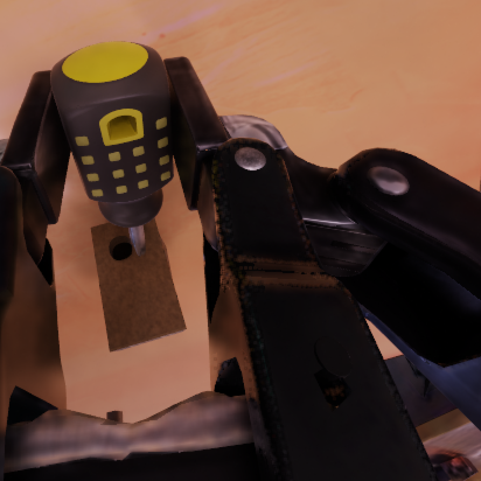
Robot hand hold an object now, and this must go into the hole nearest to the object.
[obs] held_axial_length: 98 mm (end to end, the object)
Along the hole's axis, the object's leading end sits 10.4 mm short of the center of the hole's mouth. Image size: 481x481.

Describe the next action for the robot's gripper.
Tilt the object's back end 14° toward the bottom of the picture, pivoting on its leading end. Shift the object 10.6 mm left and 5.4 mm toward the top of the picture. Then slide it straight in.
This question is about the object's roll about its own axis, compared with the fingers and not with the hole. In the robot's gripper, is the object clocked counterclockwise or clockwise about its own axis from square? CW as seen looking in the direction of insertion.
Counterclockwise
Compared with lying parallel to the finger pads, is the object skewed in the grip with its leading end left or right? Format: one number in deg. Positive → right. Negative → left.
2
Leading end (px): (141, 253)
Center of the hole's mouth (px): (120, 247)
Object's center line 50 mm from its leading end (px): (128, 182)
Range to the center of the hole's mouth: 15.9 cm
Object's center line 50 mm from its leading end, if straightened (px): (130, 215)
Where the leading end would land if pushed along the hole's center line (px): (142, 259)
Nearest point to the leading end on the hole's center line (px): (118, 241)
